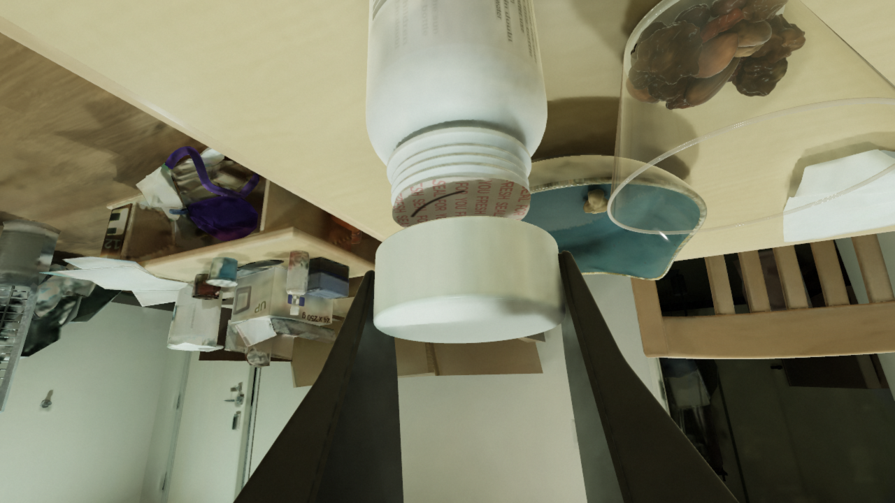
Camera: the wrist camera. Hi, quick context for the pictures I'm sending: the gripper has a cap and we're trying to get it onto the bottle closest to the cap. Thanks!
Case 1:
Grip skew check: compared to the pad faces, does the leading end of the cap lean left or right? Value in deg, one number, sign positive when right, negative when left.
0
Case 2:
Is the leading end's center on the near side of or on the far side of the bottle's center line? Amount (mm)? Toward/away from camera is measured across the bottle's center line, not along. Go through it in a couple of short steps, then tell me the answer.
Leading end at x=466, y=258, bottle at x=462, y=213
Gap along the axis ≈ 13.0 mm
Pushed straight on, it lands at x=463, y=210
Its miss has a component of 2.7 px to the near side
Scale that way ≈ 1.59 px/mm
Offset = 2.7 / 1.59 = 1.7 mm
So: Near side, 1.7 mm
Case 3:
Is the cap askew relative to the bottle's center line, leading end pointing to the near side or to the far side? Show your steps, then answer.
Leading end at x=466, y=258
10 mm back along its center line: x=467, y=296
If it were straight, that would be at x=468, y=297
The difference has a component of 0.7 px to the near side
At about 0.89 px/mm, that's 0.7 / 0.89 = 0.8 mm
Its rear end leans asin(0.8 / 10) = 5° that way, so its leading end points to the far side
So: Far side
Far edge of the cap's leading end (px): x=467, y=286
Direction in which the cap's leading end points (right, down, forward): [-0.03, -0.92, 0.40]
